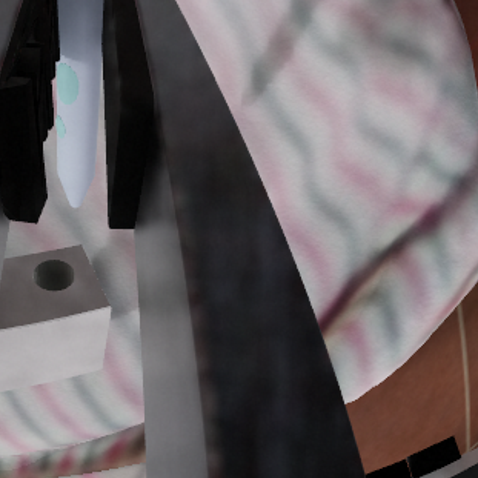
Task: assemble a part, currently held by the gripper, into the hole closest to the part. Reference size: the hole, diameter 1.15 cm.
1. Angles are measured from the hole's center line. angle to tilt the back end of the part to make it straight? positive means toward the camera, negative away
-9°
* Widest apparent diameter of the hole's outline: 42 px
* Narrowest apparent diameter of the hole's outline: 31 px
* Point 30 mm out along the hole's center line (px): [54, 193]
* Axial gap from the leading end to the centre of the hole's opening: 21.9 mm
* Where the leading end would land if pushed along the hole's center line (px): [73, 259]
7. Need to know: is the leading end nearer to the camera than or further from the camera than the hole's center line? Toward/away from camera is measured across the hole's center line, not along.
Further
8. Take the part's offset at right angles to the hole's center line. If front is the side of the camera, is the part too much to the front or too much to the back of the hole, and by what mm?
Too much to the back, 5.9 mm.
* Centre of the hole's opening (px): [54, 275]
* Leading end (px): [75, 203]
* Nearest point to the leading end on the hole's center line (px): [53, 218]
